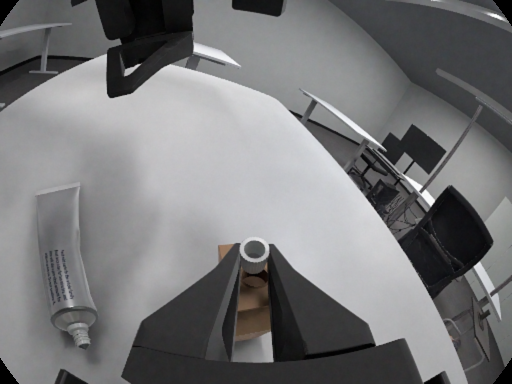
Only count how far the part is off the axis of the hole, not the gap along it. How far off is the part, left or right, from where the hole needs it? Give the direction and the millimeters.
2.2 mm left
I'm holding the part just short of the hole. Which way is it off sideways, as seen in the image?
Left.
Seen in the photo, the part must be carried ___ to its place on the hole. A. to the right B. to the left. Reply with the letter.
A
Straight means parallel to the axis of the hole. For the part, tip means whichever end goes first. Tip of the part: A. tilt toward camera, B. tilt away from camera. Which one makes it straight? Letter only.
A
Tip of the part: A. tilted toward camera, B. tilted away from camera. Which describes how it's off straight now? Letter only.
B
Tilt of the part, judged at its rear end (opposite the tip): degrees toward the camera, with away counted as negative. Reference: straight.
17°
